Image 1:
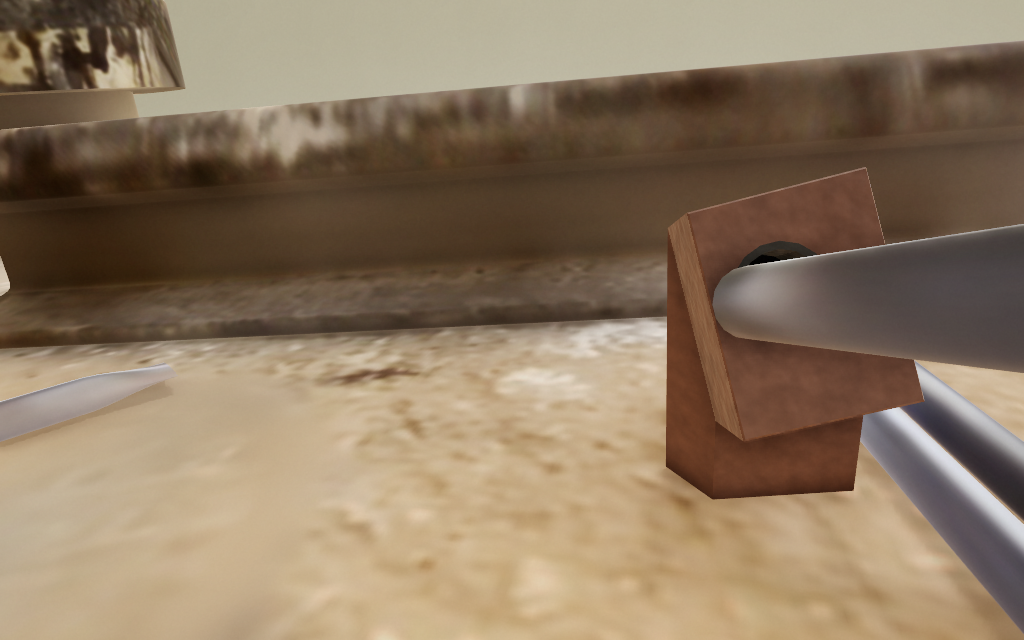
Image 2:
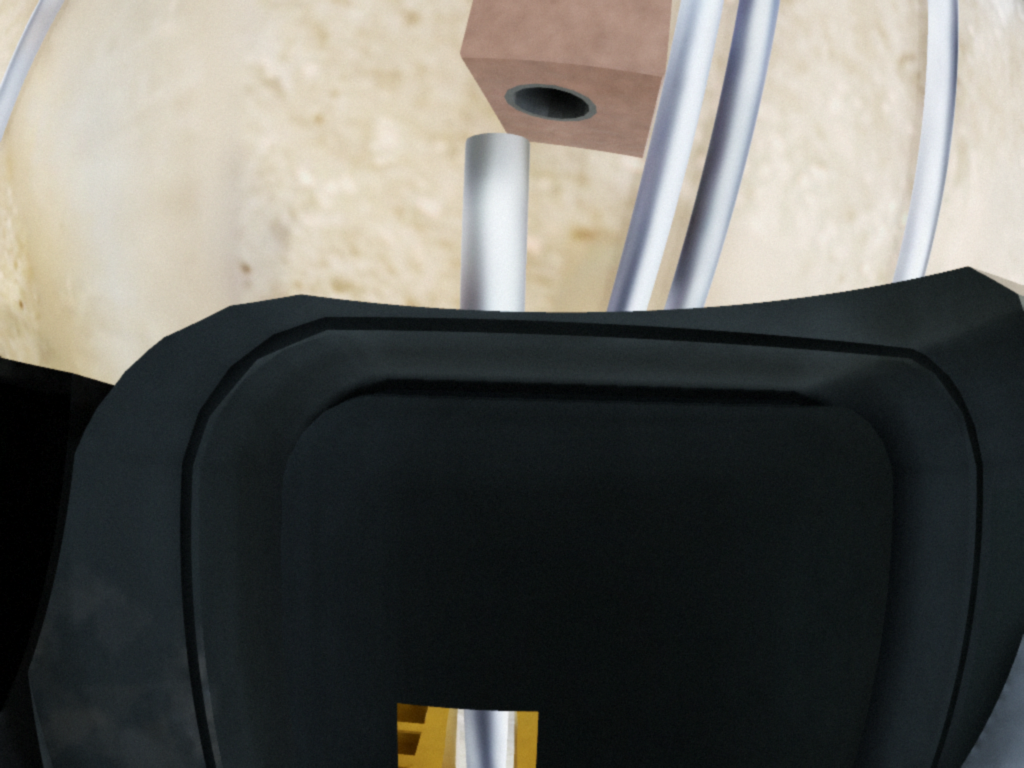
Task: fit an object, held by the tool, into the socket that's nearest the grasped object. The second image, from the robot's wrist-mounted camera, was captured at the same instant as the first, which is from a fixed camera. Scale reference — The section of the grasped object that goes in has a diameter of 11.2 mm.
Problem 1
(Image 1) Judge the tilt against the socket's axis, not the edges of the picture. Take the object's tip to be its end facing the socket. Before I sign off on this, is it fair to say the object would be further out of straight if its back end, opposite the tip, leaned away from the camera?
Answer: Yes
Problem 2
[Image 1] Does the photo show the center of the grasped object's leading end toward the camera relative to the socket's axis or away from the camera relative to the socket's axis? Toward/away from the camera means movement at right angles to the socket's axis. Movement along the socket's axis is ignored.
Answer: Toward
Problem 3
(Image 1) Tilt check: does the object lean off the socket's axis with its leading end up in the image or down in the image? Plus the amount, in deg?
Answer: Up, 1°
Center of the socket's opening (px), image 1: (781, 289)
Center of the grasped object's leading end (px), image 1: (748, 302)
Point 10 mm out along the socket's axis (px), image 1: (804, 287)
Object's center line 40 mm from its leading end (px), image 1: (940, 299)
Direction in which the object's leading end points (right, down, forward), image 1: [-0.05, -0.02, 1.00]
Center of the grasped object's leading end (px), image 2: (497, 142)
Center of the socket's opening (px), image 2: (550, 103)
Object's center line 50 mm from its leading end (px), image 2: (489, 420)
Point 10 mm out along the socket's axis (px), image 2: (541, 155)
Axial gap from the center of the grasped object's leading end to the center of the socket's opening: 8.4 mm
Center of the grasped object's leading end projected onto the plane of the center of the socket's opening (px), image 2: (505, 100)
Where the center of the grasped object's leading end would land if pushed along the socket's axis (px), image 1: (733, 303)
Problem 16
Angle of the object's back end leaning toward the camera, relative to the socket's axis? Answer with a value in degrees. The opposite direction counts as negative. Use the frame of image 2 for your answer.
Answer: 0
